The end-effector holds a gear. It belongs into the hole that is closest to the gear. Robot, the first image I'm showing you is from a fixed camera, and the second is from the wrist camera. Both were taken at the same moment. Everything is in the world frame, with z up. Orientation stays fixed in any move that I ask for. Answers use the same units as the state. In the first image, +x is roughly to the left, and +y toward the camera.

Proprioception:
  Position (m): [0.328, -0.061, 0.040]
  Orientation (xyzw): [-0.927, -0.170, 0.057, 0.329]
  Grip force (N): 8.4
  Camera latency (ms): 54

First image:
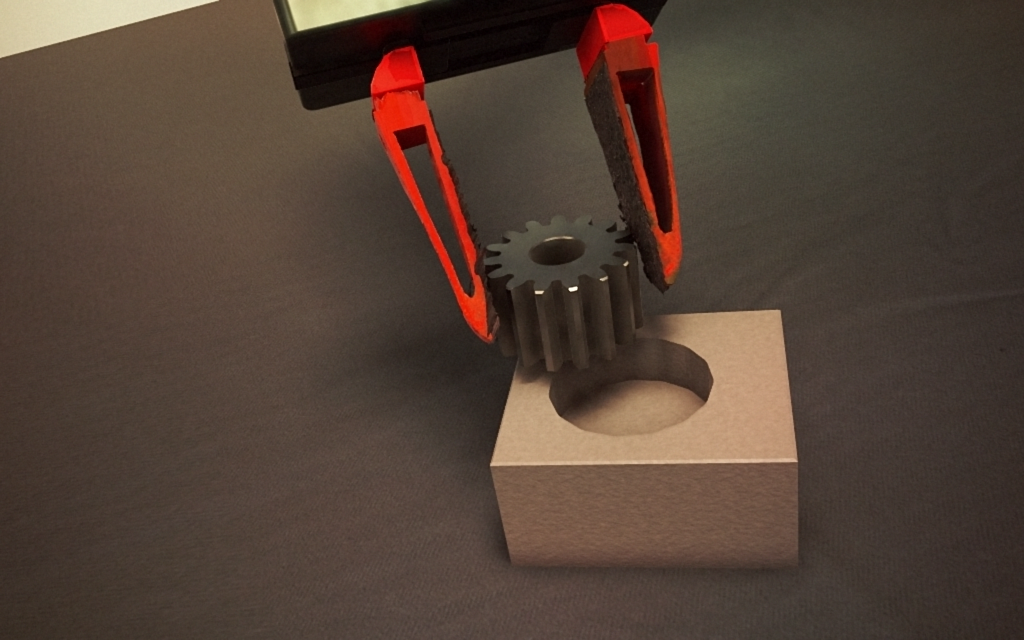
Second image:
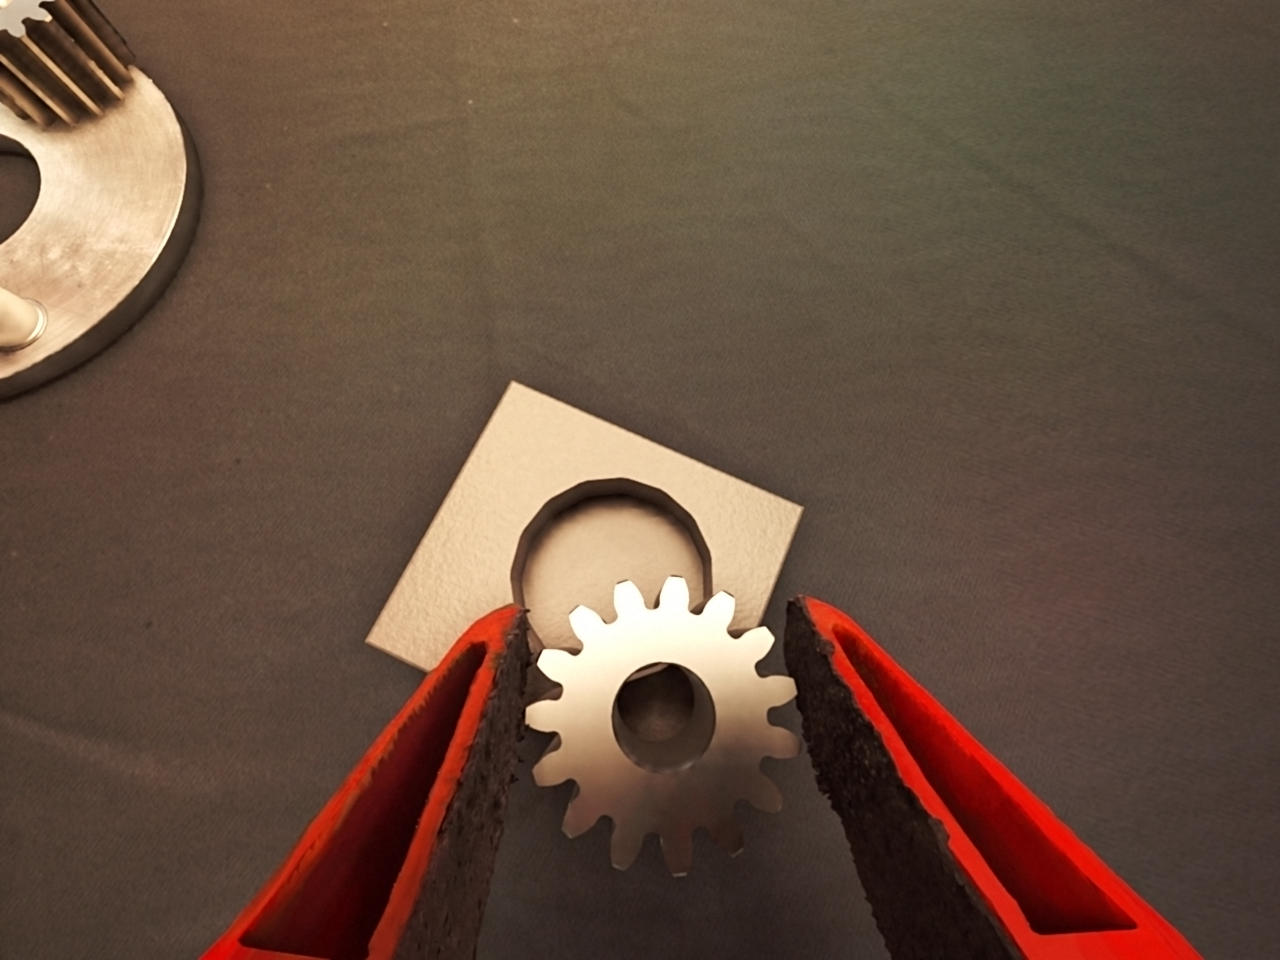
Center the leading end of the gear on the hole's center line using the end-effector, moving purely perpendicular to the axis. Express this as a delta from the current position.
[-0.017, 0.020, 0.000]
